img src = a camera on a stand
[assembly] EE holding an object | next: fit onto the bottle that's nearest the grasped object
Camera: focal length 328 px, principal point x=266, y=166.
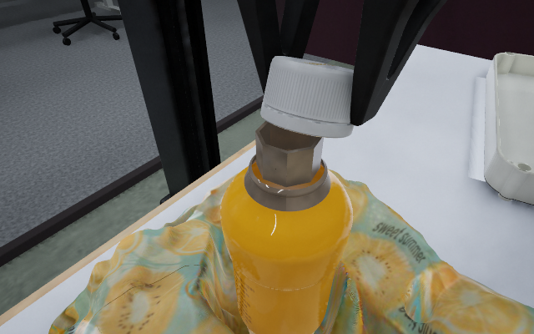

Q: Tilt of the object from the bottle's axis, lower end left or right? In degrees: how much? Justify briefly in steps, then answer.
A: Lower end at x=305, y=122
10 mm back along its center line: x=312, y=93
If it were straight, that would be at x=307, y=95
The difference has a component of 4.8 px right
At about 3.12 px/mm, that's 4.8 / 3.12 = 1.5 mm
Its upper end leans asin(1.5 / 10) = 9° that way, so its lower end points left
=> 9° left
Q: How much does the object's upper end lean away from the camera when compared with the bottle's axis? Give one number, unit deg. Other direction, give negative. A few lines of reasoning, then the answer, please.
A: Lower end at x=305, y=122
10 mm back along its center line: x=312, y=93
If it were straight, that would be at x=307, y=95
The difference has a component of 4.6 px farther from the camera
At about 1.45 px/mm, that's 4.6 / 1.45 = 3.2 mm
Its upper end leans asin(3.2 / 10) = 19° that way, so its lower end points closer to the camera
=> 19
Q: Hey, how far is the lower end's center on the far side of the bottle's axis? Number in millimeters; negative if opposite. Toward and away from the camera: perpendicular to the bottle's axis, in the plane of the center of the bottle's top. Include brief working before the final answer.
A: Lower end at x=305, y=122, bottle at x=289, y=132
Gap along the axis ≈ 9.8 mm
Pushed straight on, it lands at x=303, y=146
Its miss has a component of 13.0 px closer to the camera
Scale that way ≈ 1.56 px/mm
Offset = 13.0 / 1.56 = 8.3 mm
=> -8.3
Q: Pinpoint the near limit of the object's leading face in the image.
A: x=308, y=135
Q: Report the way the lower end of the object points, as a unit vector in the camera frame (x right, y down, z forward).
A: [-0.18, 0.91, 0.37]
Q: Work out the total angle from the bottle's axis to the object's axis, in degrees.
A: 21
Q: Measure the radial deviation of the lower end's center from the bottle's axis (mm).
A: 10.0
